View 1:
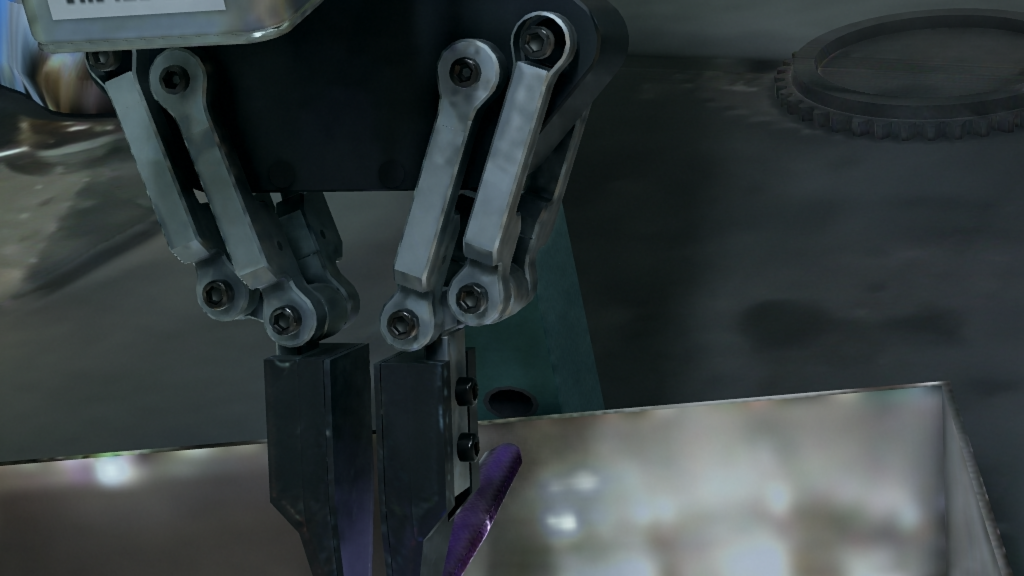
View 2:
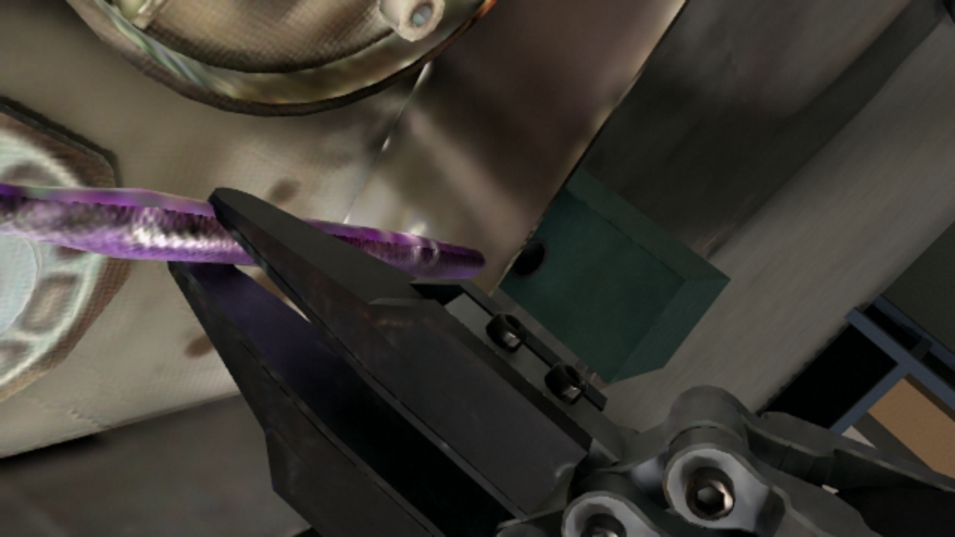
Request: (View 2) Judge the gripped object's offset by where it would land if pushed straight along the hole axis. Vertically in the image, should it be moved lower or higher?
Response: Higher
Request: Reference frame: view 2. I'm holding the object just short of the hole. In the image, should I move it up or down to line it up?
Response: up
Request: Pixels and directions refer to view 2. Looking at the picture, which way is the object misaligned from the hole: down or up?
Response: Down
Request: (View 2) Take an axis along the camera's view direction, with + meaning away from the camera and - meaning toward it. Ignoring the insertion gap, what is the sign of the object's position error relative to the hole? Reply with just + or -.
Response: +
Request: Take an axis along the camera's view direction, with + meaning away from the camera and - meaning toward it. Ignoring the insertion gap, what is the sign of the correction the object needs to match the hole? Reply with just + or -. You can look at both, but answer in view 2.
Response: -
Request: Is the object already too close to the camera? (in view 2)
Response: No
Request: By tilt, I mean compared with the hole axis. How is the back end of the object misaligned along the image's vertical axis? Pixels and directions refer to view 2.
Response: Tilted up
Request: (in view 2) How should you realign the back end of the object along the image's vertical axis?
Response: Tilt it down
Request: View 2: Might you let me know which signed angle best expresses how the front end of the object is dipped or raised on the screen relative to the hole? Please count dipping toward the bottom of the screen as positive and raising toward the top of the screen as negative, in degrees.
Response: +2.6°
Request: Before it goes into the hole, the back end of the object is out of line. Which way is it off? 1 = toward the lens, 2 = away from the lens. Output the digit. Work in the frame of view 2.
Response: 1
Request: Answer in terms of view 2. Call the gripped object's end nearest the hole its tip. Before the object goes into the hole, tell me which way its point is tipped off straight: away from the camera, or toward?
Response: Away
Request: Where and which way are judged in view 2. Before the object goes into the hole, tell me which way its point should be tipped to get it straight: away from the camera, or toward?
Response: Toward
